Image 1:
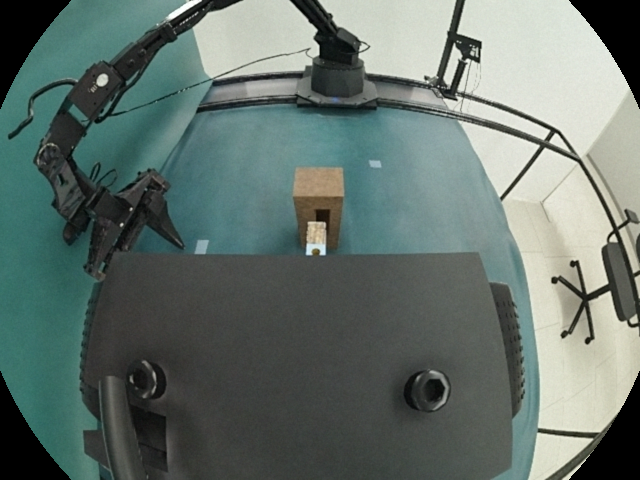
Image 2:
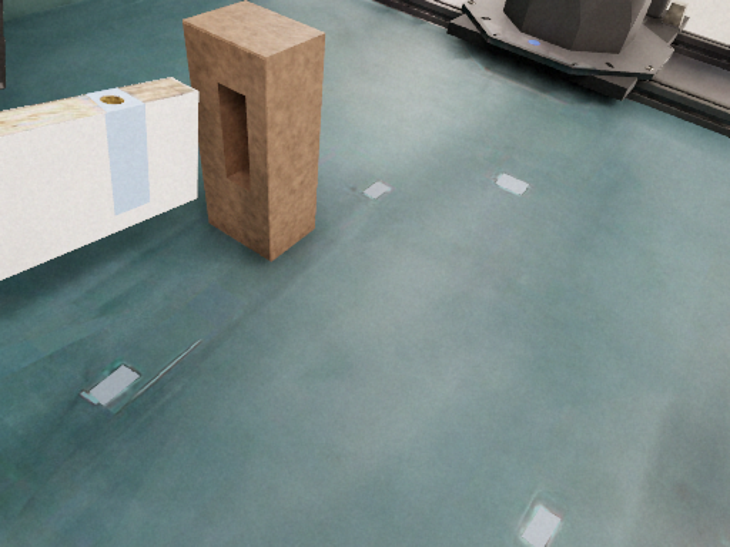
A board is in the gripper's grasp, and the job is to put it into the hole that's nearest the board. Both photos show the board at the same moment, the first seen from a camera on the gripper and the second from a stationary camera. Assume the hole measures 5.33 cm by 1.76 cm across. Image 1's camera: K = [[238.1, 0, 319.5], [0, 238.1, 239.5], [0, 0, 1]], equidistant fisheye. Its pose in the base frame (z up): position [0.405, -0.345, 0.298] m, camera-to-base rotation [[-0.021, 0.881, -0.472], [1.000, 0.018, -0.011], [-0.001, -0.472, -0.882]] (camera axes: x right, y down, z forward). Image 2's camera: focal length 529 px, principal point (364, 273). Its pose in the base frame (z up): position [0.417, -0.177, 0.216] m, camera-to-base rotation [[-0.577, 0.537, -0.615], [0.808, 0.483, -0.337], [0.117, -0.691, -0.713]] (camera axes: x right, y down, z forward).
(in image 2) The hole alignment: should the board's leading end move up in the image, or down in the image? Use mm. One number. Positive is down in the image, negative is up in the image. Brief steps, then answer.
Leading end at (184, 141), hole at (235, 140)
Gap along the axis ≈ 25.2 mm
Pushed straight in, it lands at (226, 121)
Its miss has a component of 21.6 px up in the image
Scale that way ≈ 2.2 px/mm
Offset = 21.6 / 2.2 = 9.8 mm
=> 9.8
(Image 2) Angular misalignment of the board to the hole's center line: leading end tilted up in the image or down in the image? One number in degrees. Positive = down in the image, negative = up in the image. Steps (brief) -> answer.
Leading end at (184, 141)
50 mm back along its center line: (81, 173)
If it were straight, that would be at (84, 189)
The difference has a component of 16.0 px up in the image
At about 2.8 px/mm, that's 16.0 / 2.8 = 5.7 mm
Its back end leans asin(5.7 / 50) = 7° that way, so its leading end points down in the image
=> 7
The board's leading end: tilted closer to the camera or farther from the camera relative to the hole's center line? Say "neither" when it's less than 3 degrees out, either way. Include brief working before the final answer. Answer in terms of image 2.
If it were straight, the board would be seen about 59° from end-on
It's seen about 54° from end-on
Its back end leans 59 - 54 = 5° closer to the camera, so its leading end points farther from the camera
=> Farther
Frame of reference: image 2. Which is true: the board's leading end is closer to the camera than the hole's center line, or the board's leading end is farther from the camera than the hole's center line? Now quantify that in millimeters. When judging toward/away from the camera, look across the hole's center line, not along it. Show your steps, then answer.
Image 2: leading end at (184, 141), hole at (235, 140)
Image 1: leading end at (316, 238), hole at (322, 222)
Let g be the gap along the axis, d the offset away from image 2's camera, and s the offset downward in image 2
s ≈ -9.8 mm
In image 2 it looks 19.7 mm out along the axis: 0.82 g + 0.57 d + 0.01 s = 19.7
In image 1 it looks -5.2 mm across the axis (right is positive): -0.77 d + 0.64 s = -5.2
Solving: g = 25.1 mm, d = -1.4 mm
=> Closer, 1.4 mm
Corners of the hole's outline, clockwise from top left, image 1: (313, 209), (330, 209), (329, 234), (315, 234)
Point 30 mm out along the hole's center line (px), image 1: (321, 246)
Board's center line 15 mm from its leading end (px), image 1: (316, 250)
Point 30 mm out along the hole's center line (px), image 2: (186, 166)
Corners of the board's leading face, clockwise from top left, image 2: (171, 77), (198, 91), (197, 198), (173, 183)
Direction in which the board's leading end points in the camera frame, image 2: [0.55, -0.43, 0.72]
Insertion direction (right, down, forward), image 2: [0.58, -0.54, 0.62]
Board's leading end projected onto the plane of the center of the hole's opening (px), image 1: (317, 218)
